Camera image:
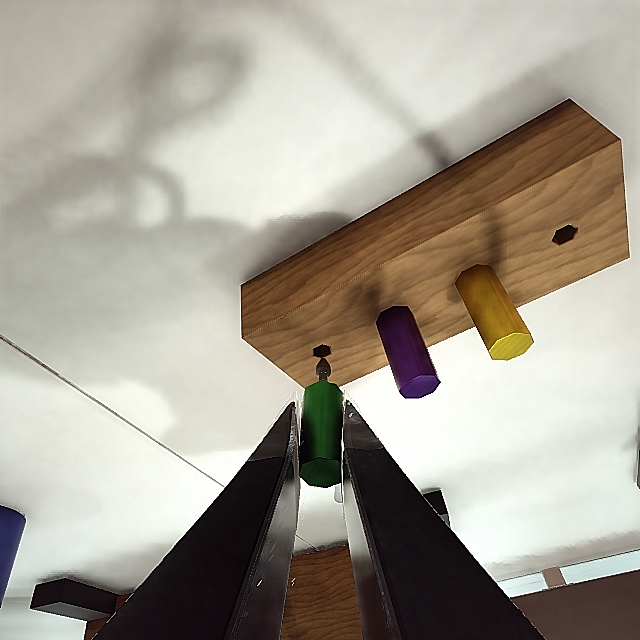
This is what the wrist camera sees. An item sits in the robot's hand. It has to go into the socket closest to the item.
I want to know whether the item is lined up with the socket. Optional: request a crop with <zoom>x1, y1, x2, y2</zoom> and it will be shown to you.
<zoom>240, 290, 390, 440</zoom>
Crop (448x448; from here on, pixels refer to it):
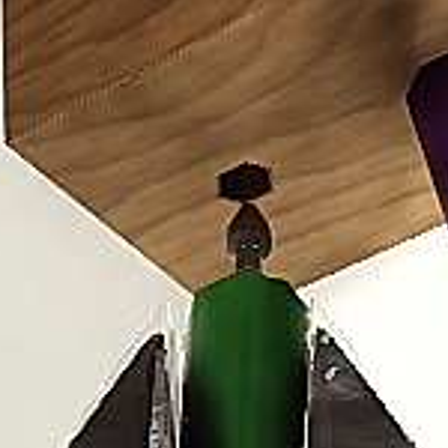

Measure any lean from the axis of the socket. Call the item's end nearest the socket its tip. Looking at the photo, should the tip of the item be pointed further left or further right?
It should be pointed further left.

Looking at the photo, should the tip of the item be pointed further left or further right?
It should be pointed further left.

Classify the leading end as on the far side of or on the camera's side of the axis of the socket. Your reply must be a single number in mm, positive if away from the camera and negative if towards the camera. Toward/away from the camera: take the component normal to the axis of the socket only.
-3.9

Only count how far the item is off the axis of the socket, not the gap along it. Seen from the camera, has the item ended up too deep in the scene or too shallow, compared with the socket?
Too shallow

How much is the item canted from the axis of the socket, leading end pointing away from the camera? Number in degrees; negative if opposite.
14
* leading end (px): (248, 207)
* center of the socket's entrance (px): (245, 185)
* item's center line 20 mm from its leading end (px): (248, 346)
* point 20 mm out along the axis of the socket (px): (272, 341)
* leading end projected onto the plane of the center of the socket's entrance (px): (241, 162)
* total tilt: 15°
